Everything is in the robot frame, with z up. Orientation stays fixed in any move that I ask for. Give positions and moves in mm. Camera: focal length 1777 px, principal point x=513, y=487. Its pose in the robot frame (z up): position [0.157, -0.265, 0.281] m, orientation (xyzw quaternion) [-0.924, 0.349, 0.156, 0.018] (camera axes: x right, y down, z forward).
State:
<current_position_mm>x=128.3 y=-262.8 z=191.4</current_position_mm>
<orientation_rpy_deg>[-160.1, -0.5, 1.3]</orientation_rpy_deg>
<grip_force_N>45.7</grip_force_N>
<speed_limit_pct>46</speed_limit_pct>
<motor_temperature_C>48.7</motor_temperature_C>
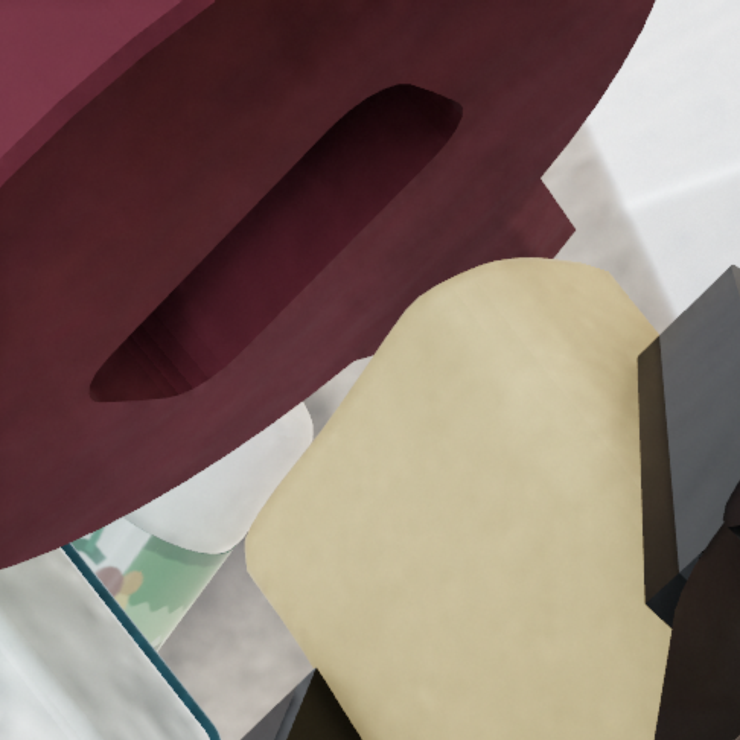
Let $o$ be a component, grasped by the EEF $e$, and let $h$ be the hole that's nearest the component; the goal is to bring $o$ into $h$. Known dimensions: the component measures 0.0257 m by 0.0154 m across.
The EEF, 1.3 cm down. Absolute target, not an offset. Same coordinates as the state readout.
x=128.3 y=-262.8 z=178.4

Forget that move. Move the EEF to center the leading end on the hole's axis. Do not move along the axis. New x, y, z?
x=127.6 y=-262.8 z=189.9
